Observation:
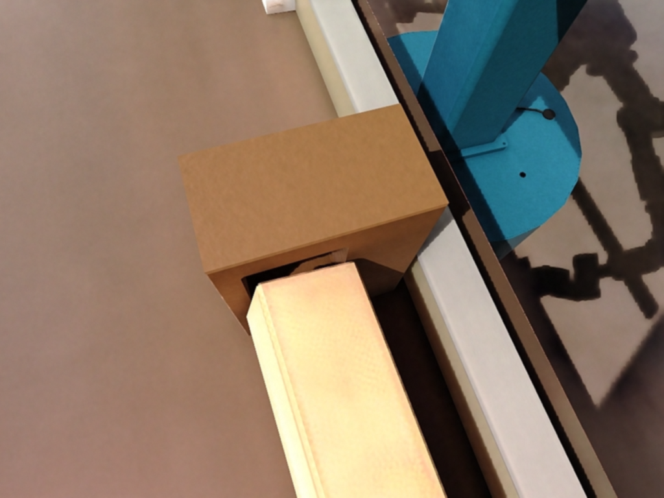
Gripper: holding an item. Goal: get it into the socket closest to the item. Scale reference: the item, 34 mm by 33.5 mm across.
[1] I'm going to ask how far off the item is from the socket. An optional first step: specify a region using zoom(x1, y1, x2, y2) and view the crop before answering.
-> zoom(110, 118, 490, 498)
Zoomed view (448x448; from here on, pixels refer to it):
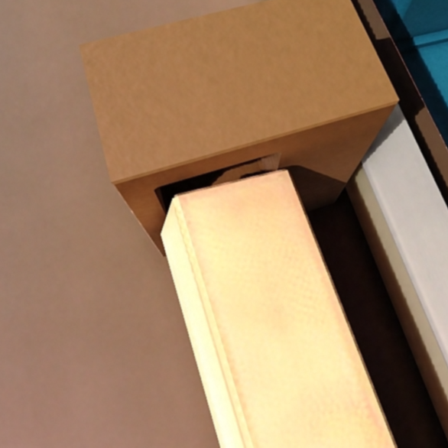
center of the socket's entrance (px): x=220, y=190
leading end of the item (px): x=221, y=201
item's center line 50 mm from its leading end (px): x=279, y=378
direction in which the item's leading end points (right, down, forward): [-0.33, -0.88, 0.33]
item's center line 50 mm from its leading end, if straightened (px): x=277, y=379
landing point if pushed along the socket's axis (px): x=218, y=193
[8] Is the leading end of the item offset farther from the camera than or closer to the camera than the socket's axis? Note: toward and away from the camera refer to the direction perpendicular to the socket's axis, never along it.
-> farther
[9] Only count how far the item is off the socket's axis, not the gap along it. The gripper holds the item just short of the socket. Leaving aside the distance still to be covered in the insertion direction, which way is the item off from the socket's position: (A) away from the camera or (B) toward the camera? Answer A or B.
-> A
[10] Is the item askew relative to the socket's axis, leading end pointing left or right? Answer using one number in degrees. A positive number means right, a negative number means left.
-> -0.8
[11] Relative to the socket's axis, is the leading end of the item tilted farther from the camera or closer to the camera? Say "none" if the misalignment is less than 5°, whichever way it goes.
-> none
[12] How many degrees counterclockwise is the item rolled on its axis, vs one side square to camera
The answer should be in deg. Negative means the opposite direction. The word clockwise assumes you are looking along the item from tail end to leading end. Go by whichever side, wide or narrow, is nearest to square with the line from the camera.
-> -17.2
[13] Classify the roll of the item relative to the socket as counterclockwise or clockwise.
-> clockwise
